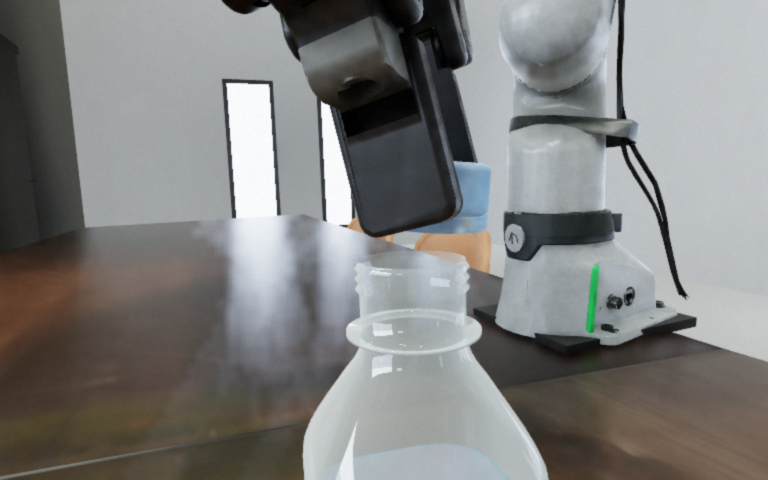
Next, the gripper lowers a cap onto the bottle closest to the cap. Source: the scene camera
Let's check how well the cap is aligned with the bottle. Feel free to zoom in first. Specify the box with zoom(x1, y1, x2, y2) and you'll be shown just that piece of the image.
zoom(270, 100, 510, 340)
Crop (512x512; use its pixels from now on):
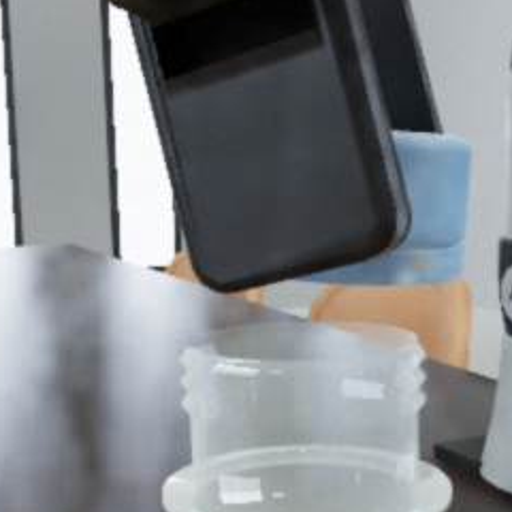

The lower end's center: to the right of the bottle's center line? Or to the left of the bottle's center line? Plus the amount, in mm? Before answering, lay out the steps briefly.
Lower end at [326, 265], bottle at [301, 344]
Gap along the axis ≈ 7.9 mm
Pushed straight on, it lands at [328, 332]
Its miss has a component of 26.5 px to the right
Scale that way ≈ 8.81 px/mm
Offset = 26.5 / 8.81 = 3.0 mm
=> 3.0 mm right

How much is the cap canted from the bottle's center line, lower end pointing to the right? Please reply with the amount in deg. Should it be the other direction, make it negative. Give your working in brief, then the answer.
Lower end at [326, 265]
10 mm back along its center line: [333, 179]
If it were straight, that would be at [324, 179]
The difference has a component of 8.6 px to the right
At about 8.74 px/mm, that's 8.6 / 8.74 = 1.0 mm
Its top leans asin(1.0 / 10) = 6° that way, so its lower end points to the left
=> -6

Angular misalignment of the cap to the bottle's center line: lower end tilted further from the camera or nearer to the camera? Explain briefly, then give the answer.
If it were straight, the cap would be seen about 84° from end-on
It's seen about 83° from end-on
Its top leans 84 - 83 = 1° nearer to the camera, so its lower end points further from the camera
=> Further

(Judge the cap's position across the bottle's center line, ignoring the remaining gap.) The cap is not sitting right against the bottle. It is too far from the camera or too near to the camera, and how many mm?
Too far from the camera, by 7.4 mm.
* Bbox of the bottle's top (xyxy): [181, 325, 425, 368]
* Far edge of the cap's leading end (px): [324, 251]
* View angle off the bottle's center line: 80°
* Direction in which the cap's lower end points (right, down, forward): [-0.06, 0.99, 0.16]
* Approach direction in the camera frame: [0.03, 0.99, 0.13]
